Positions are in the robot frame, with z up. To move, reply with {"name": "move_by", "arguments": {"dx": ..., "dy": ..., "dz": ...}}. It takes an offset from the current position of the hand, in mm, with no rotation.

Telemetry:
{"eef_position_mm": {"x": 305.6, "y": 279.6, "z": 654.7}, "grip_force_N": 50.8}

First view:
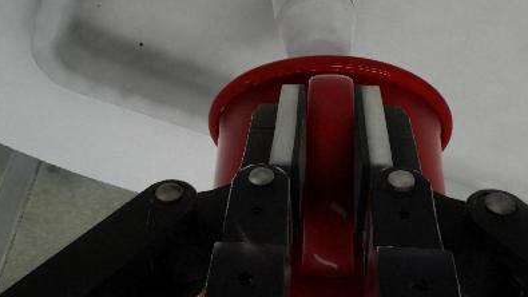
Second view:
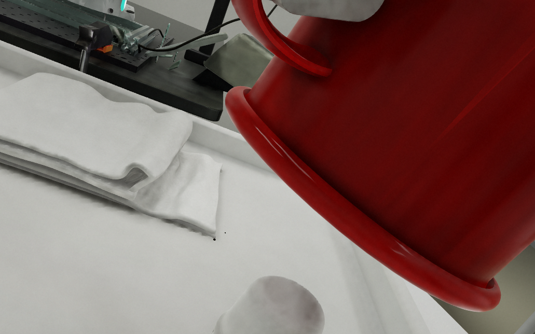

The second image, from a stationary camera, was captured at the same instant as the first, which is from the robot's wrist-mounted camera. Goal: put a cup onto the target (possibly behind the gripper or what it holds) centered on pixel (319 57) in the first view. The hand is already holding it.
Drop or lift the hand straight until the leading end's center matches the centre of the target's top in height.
{"name": "move_by", "arguments": {"dx": 0.0, "dy": 0.0, "dz": -40.9}}
